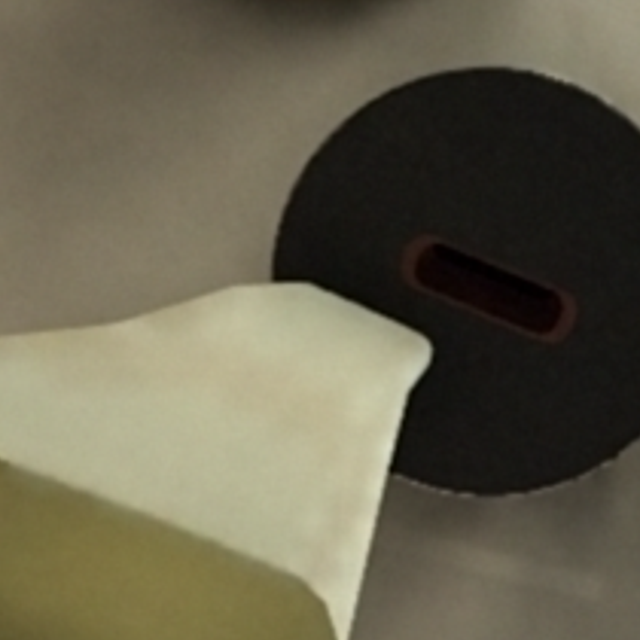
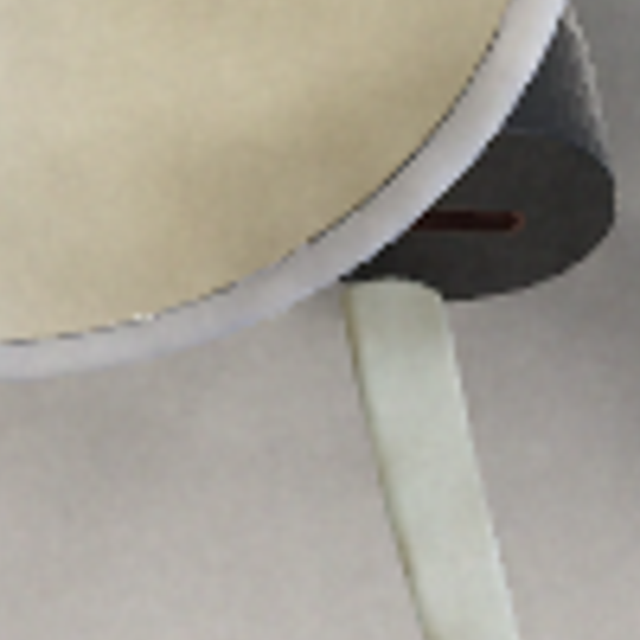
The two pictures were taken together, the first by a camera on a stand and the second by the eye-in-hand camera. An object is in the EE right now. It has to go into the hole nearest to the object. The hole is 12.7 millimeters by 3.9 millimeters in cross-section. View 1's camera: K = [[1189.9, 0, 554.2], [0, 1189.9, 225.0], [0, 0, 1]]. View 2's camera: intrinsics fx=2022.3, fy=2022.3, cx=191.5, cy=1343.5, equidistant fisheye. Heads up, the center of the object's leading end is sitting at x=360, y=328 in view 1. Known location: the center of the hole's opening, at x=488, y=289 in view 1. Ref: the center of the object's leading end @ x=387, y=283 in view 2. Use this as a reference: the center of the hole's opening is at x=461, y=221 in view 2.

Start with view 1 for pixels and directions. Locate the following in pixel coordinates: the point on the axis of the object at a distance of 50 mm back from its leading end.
x=211, y=363
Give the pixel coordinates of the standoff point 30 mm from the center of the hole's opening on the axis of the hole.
x=459, y=390
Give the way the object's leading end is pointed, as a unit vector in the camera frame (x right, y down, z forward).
[-0.06, 0.06, 1.00]
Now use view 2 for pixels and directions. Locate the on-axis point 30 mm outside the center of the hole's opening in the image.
x=497, y=444
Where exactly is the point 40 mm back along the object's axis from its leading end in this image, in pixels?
x=434, y=551
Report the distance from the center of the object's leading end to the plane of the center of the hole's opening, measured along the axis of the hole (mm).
5.1 mm
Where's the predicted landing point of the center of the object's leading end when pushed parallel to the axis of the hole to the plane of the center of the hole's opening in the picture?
x=382, y=247
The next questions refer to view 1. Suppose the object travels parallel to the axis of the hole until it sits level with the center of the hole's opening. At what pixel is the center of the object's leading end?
x=370, y=314
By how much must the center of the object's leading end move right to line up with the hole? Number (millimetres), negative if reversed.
9.8
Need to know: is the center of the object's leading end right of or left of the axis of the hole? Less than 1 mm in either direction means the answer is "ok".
Left
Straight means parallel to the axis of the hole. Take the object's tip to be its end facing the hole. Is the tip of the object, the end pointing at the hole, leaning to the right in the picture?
No
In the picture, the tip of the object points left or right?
left
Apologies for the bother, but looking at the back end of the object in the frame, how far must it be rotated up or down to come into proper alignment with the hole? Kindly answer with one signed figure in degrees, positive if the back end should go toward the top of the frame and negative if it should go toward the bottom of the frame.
-11.5°
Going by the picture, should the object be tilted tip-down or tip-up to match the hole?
tip-up
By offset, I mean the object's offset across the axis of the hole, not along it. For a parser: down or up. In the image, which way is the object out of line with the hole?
down
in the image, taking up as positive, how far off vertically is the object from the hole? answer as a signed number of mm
-2.1 mm
